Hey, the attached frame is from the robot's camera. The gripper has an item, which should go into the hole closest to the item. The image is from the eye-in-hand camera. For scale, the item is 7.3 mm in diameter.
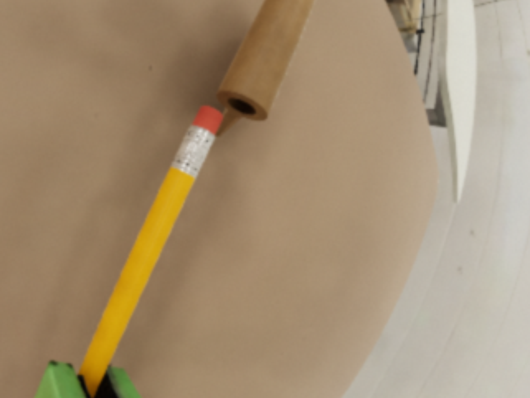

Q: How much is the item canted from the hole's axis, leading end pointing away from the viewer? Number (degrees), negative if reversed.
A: 0
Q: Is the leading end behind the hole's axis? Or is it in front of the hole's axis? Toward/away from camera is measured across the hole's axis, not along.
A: in front
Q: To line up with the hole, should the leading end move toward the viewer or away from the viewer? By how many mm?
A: 3.6 mm away
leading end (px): (212, 111)
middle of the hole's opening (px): (241, 106)
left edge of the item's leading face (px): (201, 106)
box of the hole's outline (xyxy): [227, 97, 256, 114]
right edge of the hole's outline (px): (255, 113)
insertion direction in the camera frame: [0.43, -0.90, 0.05]
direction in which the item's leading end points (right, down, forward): [0.42, -0.90, 0.06]
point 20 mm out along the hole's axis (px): (212, 169)
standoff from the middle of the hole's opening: 6.3 mm
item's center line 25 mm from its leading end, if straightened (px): (171, 196)
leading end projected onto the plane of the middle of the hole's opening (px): (221, 91)
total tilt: 1 deg
